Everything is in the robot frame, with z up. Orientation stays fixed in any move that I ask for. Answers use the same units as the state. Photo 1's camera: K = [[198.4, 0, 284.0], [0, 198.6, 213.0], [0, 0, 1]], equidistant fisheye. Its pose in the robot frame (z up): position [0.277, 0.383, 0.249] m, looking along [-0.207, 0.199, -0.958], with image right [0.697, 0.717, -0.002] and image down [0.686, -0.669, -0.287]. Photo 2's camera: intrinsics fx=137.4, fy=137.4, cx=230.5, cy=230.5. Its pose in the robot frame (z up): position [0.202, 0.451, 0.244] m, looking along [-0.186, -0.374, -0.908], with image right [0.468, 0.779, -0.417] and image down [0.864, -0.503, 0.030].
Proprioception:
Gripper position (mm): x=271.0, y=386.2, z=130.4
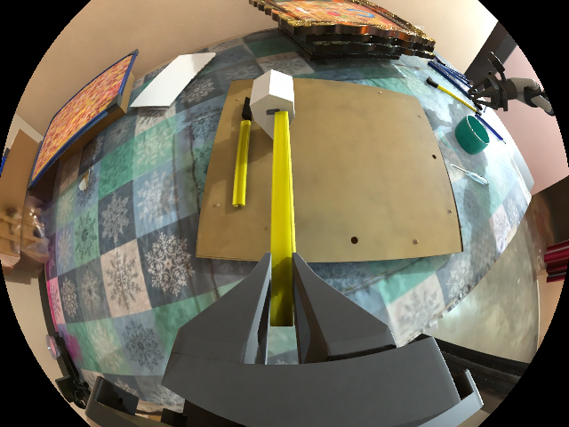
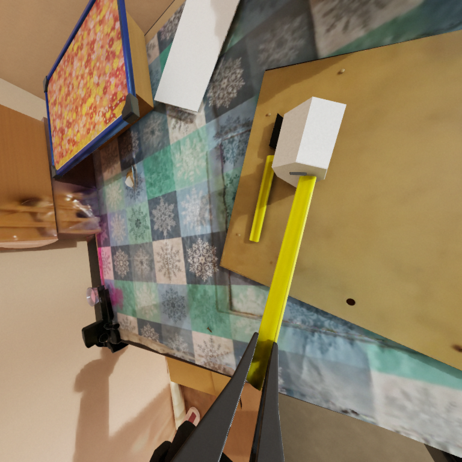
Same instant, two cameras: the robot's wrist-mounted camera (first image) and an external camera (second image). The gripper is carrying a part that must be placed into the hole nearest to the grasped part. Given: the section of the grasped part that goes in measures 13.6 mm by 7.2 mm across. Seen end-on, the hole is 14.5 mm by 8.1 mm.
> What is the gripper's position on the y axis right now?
386.2
